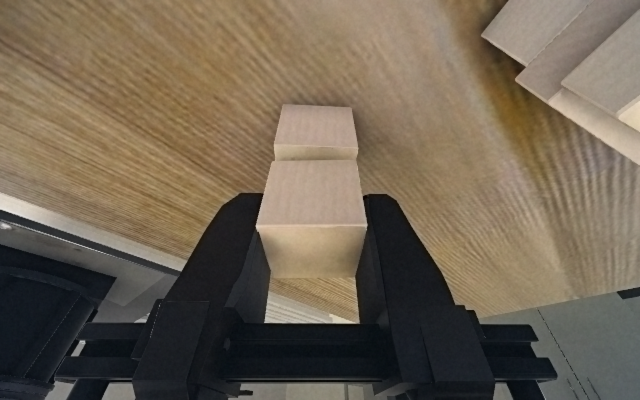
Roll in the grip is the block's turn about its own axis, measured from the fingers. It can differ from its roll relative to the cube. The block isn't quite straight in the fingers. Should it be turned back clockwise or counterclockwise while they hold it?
It should be turned back clockwise, 2 degrees.
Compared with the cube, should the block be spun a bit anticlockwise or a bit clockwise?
clockwise
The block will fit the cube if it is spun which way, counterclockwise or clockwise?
clockwise
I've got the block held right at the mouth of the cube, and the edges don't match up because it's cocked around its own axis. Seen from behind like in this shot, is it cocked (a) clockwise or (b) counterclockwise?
b
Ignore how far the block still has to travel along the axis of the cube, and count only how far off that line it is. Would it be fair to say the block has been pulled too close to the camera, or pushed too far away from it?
pushed
